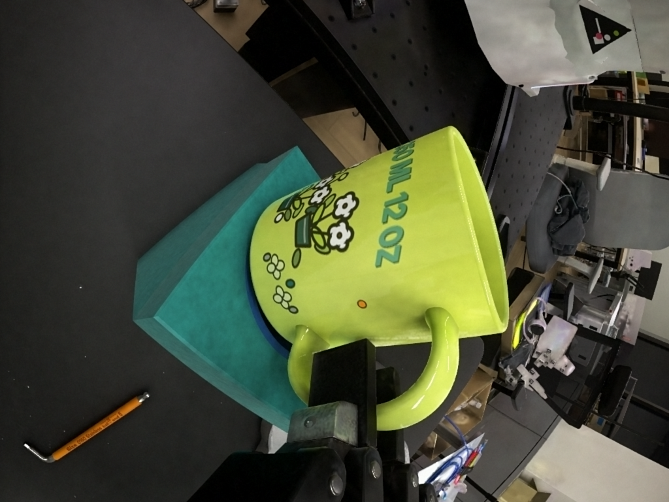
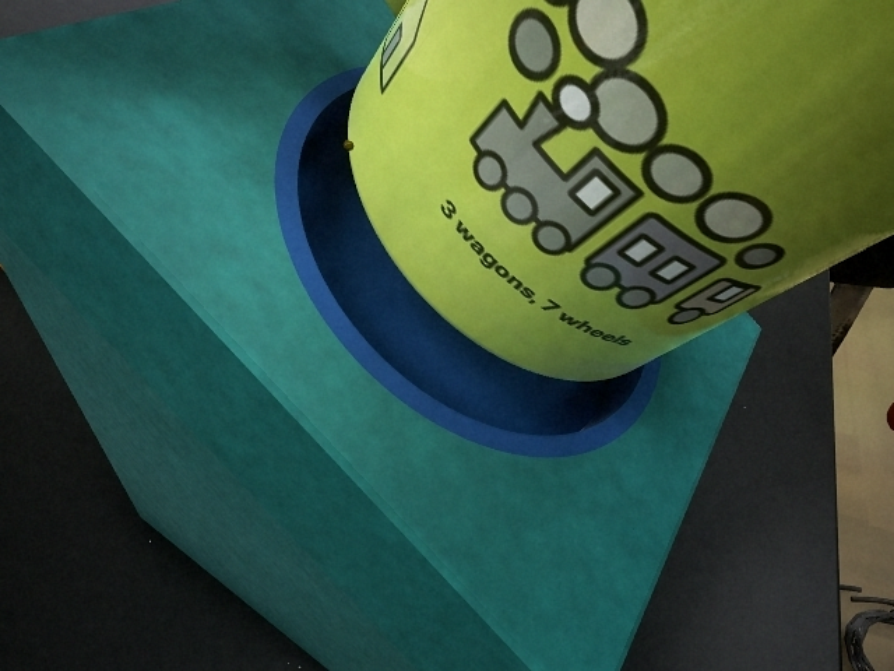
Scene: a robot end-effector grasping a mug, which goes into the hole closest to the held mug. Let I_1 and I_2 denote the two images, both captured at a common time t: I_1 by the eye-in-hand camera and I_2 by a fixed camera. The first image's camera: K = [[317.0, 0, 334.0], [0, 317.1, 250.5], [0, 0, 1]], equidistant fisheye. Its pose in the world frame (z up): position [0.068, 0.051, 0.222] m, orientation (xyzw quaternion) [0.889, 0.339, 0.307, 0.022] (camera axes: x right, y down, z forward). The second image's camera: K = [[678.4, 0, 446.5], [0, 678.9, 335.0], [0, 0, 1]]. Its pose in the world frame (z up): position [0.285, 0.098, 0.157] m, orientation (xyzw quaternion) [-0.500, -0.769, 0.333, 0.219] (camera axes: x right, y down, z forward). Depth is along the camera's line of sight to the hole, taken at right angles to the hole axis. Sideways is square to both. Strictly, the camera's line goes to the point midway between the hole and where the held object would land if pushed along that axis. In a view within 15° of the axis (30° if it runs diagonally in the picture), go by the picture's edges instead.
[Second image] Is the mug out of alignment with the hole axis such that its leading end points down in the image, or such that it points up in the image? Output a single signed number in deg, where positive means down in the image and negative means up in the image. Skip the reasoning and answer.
-1
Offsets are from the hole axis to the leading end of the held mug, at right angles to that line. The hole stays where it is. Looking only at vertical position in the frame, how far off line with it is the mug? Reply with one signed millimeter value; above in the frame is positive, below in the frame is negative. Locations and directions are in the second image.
+1.2 mm
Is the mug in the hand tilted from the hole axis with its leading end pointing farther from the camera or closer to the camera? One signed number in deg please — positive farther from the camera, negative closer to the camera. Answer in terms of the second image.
1
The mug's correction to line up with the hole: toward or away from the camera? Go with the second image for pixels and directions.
Toward
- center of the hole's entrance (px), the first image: [313, 282]
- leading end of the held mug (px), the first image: [308, 271]
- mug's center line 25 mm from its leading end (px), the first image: [346, 262]
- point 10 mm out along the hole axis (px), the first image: [326, 279]
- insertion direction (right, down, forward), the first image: [-0.78, 0.22, 0.58]
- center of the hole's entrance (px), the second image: [495, 240]
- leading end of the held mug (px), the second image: [523, 203]
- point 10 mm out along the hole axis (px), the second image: [523, 212]
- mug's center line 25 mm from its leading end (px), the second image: [603, 128]
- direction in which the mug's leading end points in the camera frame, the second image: [-0.52, 0.42, 0.74]
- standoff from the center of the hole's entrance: 4.7 mm
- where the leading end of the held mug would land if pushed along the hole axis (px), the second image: [510, 216]
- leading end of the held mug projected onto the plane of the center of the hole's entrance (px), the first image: [302, 273]
